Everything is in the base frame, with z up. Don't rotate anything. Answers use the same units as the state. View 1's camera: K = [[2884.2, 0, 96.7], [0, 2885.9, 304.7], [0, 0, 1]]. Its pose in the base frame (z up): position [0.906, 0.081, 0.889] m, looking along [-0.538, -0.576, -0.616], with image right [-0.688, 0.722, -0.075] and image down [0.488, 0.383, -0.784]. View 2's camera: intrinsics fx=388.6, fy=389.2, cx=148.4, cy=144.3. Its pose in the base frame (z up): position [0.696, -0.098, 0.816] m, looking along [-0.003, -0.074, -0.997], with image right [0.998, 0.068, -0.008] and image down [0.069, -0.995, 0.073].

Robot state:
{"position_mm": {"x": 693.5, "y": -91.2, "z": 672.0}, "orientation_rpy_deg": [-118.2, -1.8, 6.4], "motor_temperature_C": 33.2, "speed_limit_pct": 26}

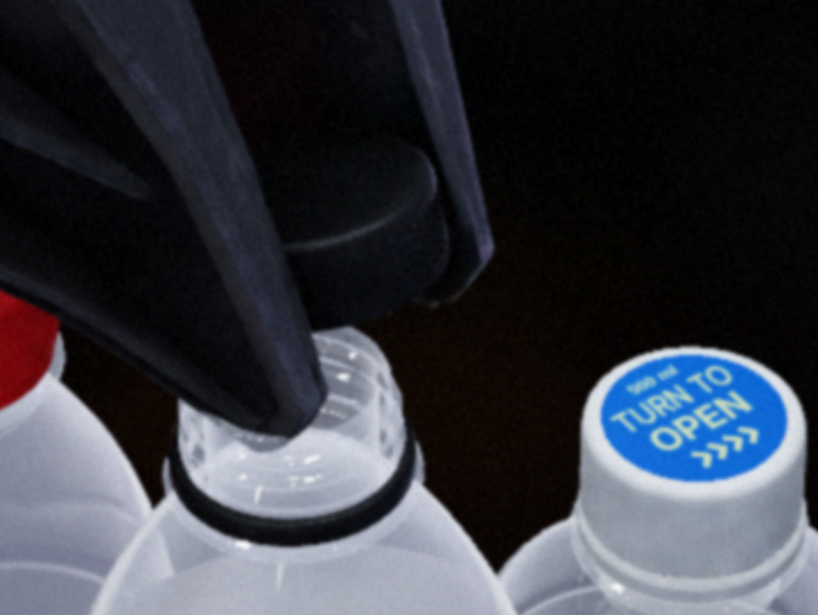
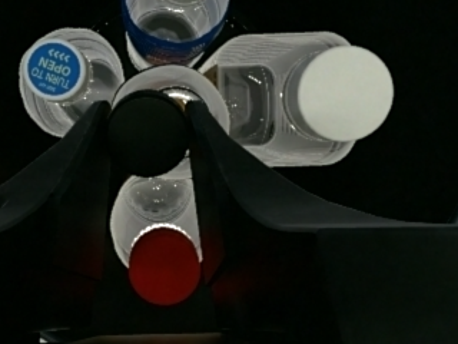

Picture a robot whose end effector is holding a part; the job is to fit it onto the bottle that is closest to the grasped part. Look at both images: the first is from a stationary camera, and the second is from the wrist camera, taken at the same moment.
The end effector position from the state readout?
{"x": 693.5, "y": -91.2, "z": 672.0}
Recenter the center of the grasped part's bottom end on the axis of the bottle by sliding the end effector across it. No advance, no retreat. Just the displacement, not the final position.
{"x": 10.9, "y": 2.8, "z": 0.0}
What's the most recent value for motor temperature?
33.2 C
